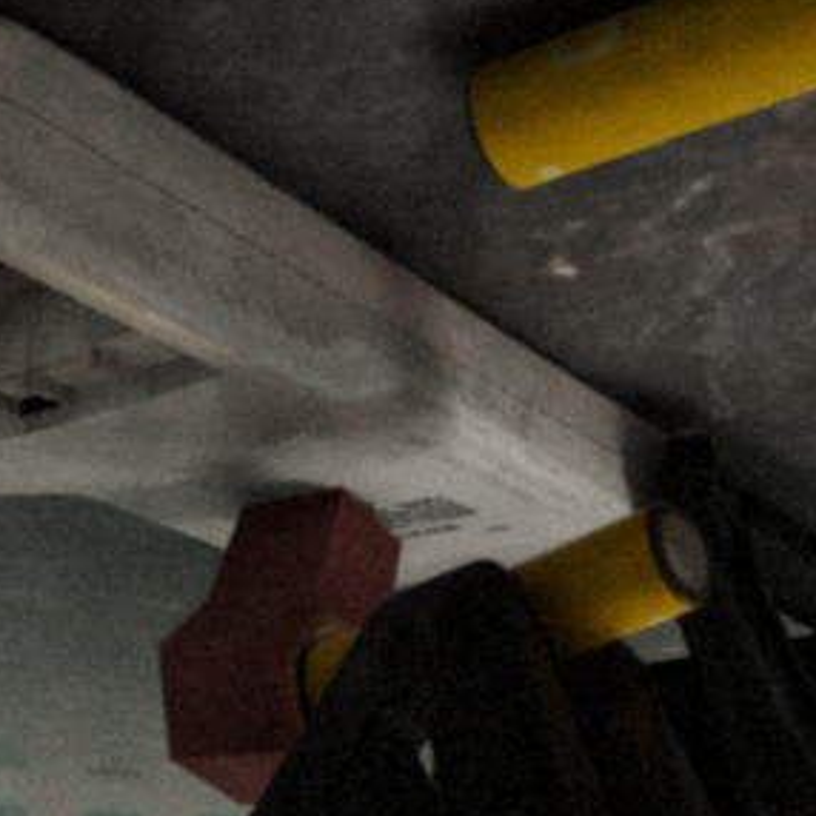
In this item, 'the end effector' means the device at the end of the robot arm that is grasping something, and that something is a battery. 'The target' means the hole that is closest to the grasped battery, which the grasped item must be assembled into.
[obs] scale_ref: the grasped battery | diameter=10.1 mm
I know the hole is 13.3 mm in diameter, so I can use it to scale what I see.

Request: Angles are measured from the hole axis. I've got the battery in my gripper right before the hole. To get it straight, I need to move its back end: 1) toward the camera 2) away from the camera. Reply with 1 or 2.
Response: 2
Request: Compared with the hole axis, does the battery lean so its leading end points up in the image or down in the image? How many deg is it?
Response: 11 degrees down
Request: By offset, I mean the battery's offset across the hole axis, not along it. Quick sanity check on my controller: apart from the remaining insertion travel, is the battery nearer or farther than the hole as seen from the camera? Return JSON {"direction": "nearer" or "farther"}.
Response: {"direction": "nearer"}
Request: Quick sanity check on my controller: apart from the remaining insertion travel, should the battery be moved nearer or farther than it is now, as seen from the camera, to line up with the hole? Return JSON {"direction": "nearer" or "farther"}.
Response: {"direction": "farther"}
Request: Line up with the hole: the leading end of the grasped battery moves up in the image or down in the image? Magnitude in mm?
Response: 0.5 mm up
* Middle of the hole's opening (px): (334, 686)
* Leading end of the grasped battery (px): (329, 692)
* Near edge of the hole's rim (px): (296, 690)
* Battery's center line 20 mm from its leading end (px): (480, 634)
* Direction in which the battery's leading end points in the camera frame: [-0.78, 0.46, 0.43]
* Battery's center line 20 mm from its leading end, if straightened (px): (494, 672)
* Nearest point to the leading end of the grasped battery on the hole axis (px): (357, 684)
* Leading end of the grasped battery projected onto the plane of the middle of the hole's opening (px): (305, 694)
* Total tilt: 11 degrees
